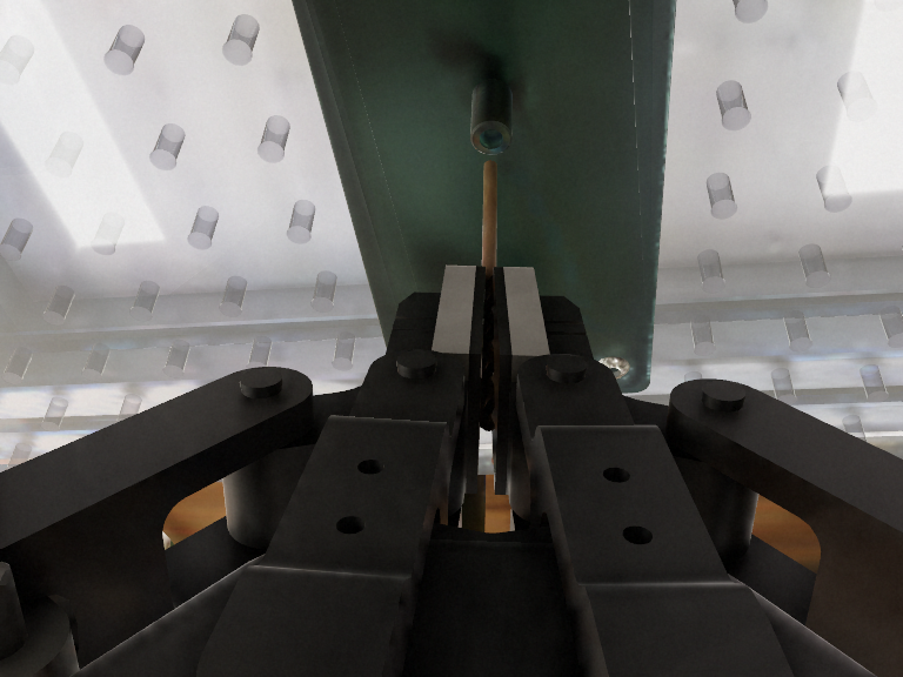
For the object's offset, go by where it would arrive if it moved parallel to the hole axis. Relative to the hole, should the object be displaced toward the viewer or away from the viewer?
Toward the viewer
